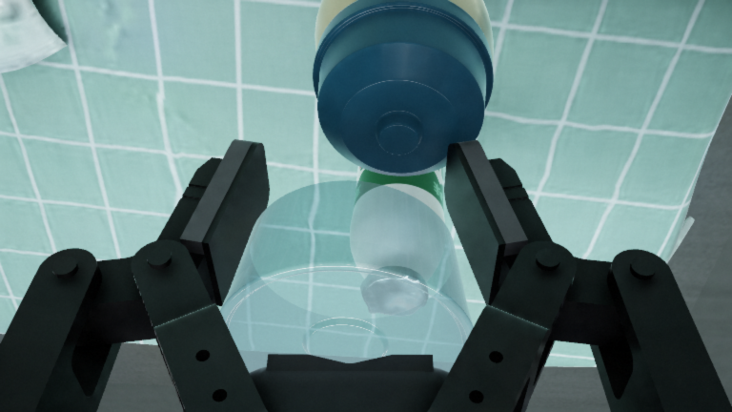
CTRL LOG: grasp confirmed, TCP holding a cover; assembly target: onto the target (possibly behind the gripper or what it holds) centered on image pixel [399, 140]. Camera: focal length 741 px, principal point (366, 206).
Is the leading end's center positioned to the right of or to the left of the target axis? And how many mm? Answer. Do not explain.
9.1 mm left
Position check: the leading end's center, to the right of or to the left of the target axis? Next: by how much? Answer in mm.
9.1 mm left
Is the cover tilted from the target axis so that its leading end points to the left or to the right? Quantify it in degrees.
1.3 deg left
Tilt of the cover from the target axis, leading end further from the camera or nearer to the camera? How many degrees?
0.7 deg further
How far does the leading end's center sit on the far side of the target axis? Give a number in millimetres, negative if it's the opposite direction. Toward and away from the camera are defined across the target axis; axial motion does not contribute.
13.3
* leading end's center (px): (352, 256)
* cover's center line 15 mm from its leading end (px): (348, 307)
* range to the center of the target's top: 18.3 cm
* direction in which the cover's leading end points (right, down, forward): [0.04, -0.70, 0.72]
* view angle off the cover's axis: 48.1 deg
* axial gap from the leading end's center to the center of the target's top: 27.2 mm
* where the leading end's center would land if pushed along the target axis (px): (360, 177)
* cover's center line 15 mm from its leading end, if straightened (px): (346, 308)
